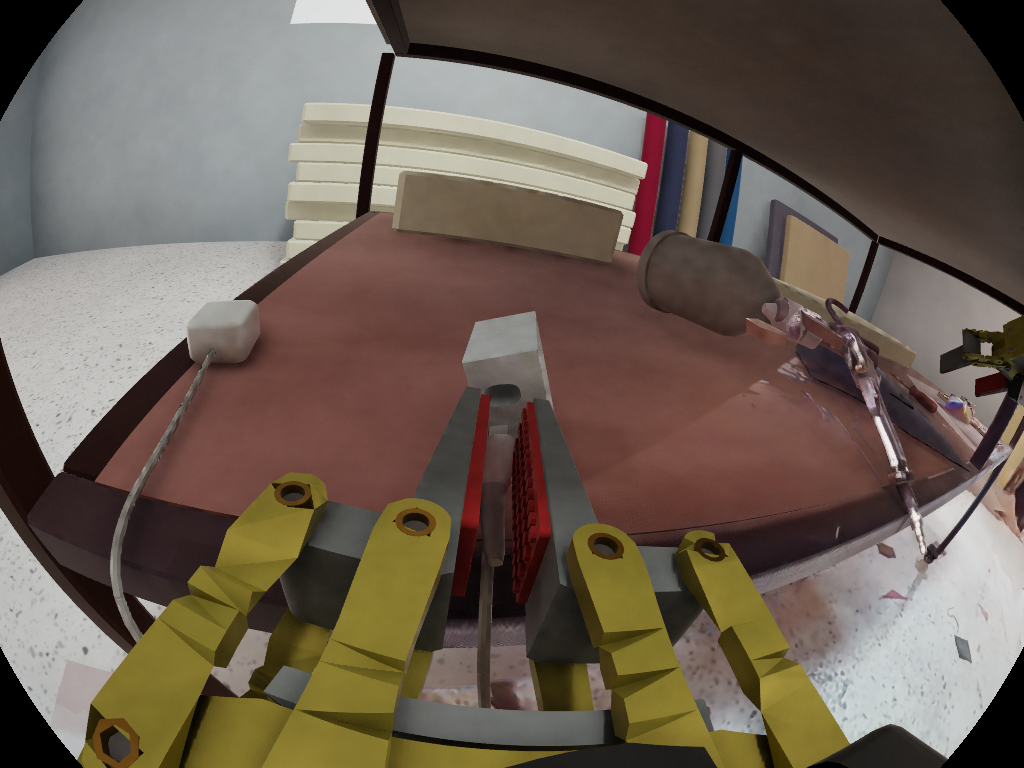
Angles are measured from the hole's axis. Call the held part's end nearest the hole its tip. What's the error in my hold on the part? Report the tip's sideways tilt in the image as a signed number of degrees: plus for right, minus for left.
-2°
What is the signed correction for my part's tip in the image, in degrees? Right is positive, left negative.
2°
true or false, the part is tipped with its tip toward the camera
true
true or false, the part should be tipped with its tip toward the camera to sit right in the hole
false
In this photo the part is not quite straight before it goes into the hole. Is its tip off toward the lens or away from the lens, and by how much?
Toward the lens, 5°
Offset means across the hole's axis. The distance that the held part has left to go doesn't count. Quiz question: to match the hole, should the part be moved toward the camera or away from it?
Toward it
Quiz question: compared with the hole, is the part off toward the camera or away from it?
Away from it
